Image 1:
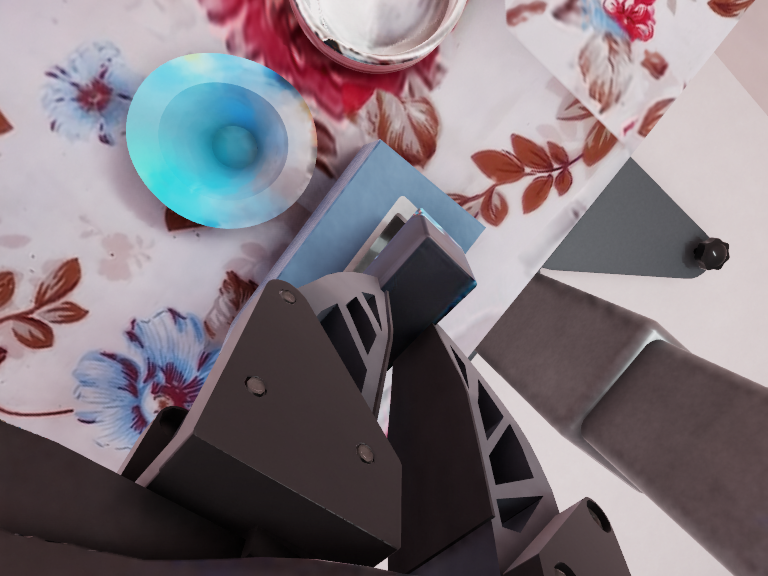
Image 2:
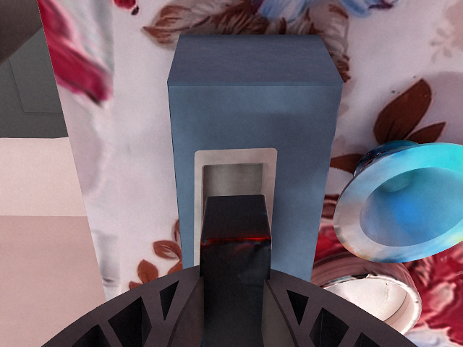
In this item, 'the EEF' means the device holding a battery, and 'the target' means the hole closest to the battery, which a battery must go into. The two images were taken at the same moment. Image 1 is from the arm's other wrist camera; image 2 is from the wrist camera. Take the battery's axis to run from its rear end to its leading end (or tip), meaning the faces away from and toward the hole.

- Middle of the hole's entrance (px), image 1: (379, 288)
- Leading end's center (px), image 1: (395, 278)
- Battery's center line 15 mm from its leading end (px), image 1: (398, 300)
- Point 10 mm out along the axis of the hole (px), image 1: (384, 295)
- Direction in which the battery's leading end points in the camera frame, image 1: [-0.02, -0.42, 0.91]
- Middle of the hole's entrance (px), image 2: (231, 223)
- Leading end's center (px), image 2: (232, 258)
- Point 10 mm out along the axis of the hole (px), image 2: (231, 246)
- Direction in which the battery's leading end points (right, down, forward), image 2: [0.00, -0.35, 0.93]
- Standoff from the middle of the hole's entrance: 9 mm
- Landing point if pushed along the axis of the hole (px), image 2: (231, 237)
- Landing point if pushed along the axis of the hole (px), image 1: (390, 272)
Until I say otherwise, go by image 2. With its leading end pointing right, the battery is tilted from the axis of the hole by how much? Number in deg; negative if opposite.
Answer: 0.4
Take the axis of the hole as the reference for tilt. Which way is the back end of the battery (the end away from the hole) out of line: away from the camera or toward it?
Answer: Toward it
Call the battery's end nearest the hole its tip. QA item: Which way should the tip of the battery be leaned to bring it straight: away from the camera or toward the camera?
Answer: The tip should be leaned 15.0° toward the camera.
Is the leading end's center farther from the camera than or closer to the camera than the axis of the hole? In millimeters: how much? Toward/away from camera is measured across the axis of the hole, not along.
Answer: 6 mm farther
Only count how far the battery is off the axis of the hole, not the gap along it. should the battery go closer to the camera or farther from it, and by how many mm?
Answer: closer to the camera, 6 mm
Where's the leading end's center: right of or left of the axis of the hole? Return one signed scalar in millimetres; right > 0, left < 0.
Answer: 0
